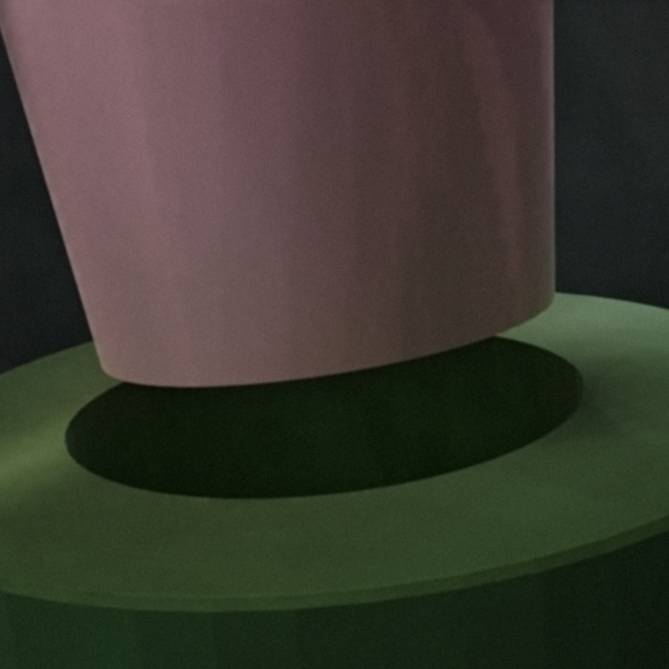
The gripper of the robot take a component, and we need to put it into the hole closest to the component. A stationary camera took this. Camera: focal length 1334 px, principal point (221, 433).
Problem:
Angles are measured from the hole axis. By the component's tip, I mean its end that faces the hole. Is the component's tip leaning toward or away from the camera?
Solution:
It's leaning toward the camera.
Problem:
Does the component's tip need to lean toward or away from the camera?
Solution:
It needs to lean away from the camera.
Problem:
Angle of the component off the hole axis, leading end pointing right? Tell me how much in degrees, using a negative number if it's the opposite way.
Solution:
3
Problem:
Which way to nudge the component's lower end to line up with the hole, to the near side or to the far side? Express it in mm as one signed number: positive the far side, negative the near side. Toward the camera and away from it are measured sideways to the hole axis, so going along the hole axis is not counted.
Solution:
-1.8
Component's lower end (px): (323, 324)
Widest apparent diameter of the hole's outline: 522 px
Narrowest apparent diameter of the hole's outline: 161 px
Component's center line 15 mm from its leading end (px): (300, 170)
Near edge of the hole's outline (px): (328, 494)
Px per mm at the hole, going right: 10.2
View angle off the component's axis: 79°
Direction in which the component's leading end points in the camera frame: [0.17, 0.95, 0.26]
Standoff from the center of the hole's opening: 7.1 mm
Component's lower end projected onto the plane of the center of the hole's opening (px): (331, 392)
